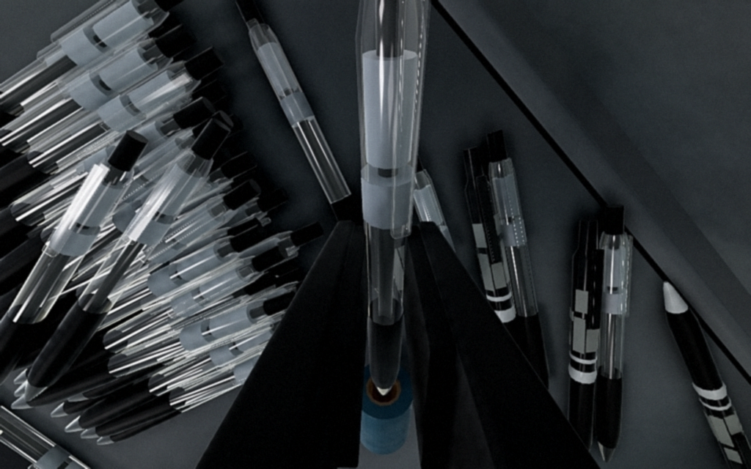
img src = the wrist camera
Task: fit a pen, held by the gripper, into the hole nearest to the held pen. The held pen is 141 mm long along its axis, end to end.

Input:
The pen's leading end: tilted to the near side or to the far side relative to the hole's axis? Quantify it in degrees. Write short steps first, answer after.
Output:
Leading end at [383, 392]
50 mm back along its center line: [385, 323]
If it were straight, that would be at [385, 310]
The difference has a component of 13.3 px to the near side
At about 2.55 px/mm, that's 13.3 / 2.55 = 5.2 mm
Its tail end leans asin(5.2 / 50) = 6° that way, so its leading end points to the far side
So: far side, 6 deg

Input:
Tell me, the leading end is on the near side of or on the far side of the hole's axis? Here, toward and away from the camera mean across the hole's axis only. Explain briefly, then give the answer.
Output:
Leading end at [383, 392], hole at [383, 387]
Gap along the axis ≈ 1.6 mm
Pushed straight in, it lands at [383, 394]
Its miss has a component of 6.5 px to the near side
Scale that way ≈ 2.37 px/mm
Offset = 6.5 / 2.37 = 2.7 mm
So: near side
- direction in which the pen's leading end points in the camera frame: [0.01, 0.75, 0.66]
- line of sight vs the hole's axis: 28 deg
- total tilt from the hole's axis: 6 deg
